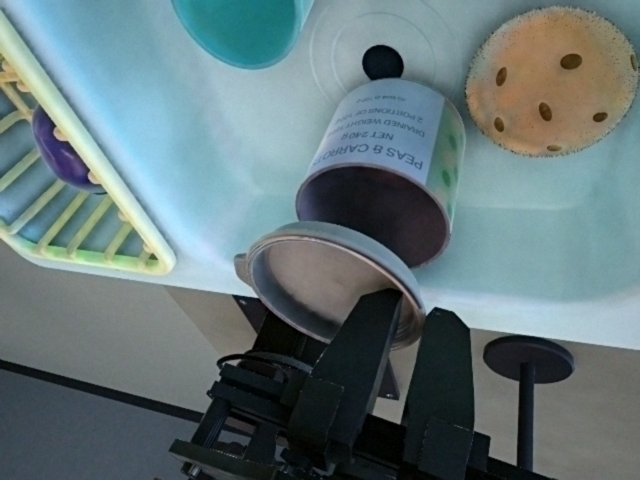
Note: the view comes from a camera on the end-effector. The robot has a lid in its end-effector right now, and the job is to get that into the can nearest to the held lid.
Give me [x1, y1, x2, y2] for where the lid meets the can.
[230, 120, 500, 390]
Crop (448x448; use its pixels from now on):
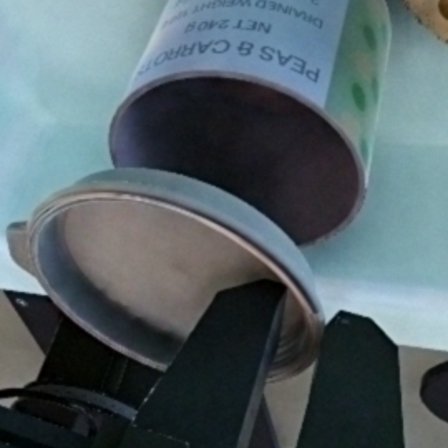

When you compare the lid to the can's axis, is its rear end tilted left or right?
left

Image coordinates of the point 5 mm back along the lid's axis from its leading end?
(172, 283)

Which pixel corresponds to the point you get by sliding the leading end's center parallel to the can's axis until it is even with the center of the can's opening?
(216, 159)

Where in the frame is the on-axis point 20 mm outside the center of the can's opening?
(211, 237)

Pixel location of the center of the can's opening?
(231, 172)

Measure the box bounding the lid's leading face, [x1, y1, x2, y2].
[56, 166, 317, 345]

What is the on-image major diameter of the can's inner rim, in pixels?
249 px

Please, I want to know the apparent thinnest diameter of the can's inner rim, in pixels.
160 px

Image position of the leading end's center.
(180, 265)

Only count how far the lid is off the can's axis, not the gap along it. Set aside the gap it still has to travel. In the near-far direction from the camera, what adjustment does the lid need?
Move it farther from the camera.

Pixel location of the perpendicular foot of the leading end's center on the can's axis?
(198, 279)

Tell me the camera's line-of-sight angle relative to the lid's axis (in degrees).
57°

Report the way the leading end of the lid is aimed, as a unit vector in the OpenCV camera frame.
[0.36, -0.72, 0.59]

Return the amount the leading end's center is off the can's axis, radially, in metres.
0.005 m
